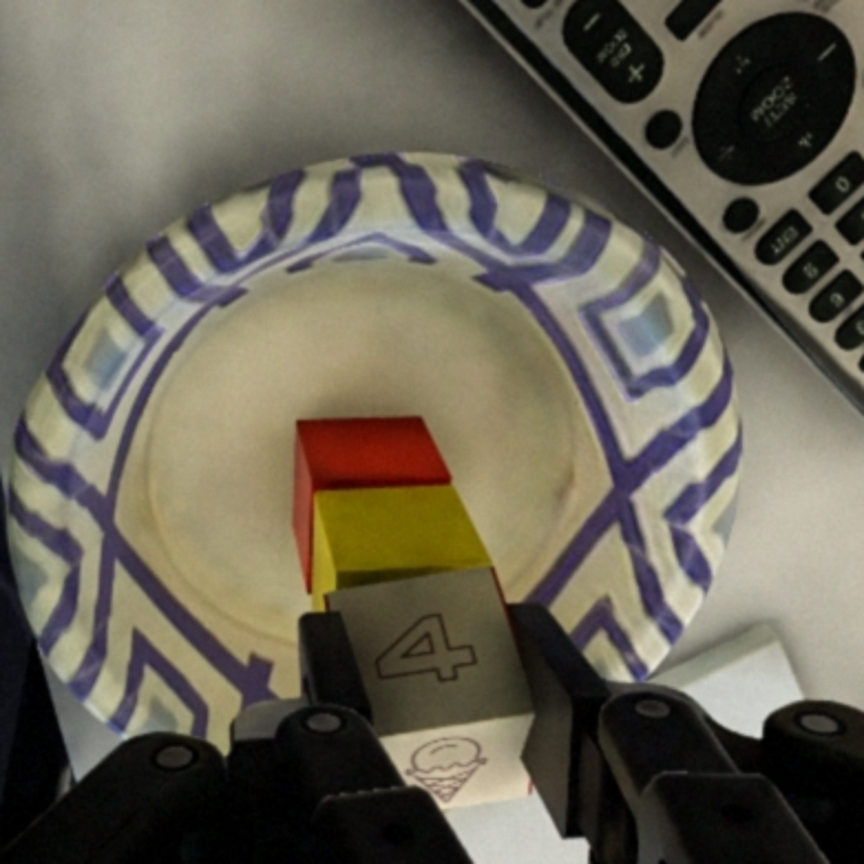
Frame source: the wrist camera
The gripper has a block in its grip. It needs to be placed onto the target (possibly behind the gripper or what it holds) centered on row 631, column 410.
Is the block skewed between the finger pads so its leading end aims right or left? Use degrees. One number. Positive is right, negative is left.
-2
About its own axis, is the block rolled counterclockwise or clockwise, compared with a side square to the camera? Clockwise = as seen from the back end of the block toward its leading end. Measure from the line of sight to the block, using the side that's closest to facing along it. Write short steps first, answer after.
Across its leading end, its midline runs from (329, 637) to (491, 611)
Square to the camera, that would run from (330, 642) to (491, 607)
So it's rolled about 5° clockwise
Final answer: Clockwise
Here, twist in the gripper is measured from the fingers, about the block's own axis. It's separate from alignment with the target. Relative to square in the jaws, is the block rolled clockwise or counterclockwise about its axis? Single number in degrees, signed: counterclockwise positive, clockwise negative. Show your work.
Across its leading end, its midline runs from (329, 637) to (491, 611)
Square in the fingers, that would run from (329, 630) to (490, 618)
So it's rolled about 8° counterclockwise
Final answer: 8
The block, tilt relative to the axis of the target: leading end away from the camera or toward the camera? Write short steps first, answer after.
Leading end at (410, 624)
20 mm back along its center line: (433, 722)
If it were straight, that would be at (436, 700)
The difference has a component of 23.2 px away from the camera
At about 4.45 px/mm, that's 23.2 / 4.45 = 5.2 mm
Its back end leans asin(5.2 / 20) = 15° that way, so its leading end points toward the camera
Final answer: Toward
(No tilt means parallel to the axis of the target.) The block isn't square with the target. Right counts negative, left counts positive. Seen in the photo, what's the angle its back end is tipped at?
5°
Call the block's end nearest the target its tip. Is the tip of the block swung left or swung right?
It's swung right.
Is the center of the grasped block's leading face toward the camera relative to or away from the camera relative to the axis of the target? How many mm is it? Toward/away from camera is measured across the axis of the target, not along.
Toward, 6.2 mm
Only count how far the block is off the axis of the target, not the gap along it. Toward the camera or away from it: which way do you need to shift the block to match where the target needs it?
Away
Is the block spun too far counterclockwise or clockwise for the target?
Counterclockwise
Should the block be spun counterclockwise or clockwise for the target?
Clockwise
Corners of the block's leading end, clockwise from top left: (321, 591), (493, 563), (490, 654), (336, 679)
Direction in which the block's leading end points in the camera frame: [-0.10, -0.73, 0.68]
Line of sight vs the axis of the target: 40°
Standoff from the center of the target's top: 5.6 mm
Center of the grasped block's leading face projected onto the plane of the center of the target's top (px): (403, 606)
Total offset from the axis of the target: 6.2 mm
